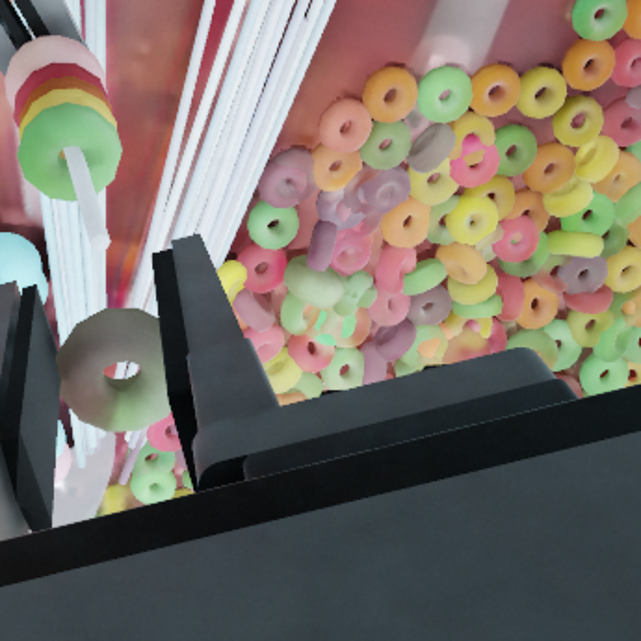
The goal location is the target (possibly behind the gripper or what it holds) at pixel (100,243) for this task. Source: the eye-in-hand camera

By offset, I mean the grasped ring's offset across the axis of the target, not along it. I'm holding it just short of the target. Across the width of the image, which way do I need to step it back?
To the right.

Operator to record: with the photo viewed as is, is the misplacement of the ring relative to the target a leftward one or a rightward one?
Leftward

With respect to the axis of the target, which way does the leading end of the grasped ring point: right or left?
Right

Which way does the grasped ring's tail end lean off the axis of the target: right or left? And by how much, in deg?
Left, 6°
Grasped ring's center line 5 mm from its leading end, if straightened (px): (126, 375)
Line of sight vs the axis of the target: 31°

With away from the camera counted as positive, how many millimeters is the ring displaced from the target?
1.2 mm

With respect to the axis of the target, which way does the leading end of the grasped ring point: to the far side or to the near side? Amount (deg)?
Far side, 3°

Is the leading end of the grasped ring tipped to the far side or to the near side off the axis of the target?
Far side
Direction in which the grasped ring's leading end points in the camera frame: [-0.10, -0.55, 0.83]
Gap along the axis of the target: 0.0285 m
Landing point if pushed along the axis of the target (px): (89, 253)
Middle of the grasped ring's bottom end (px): (120, 355)
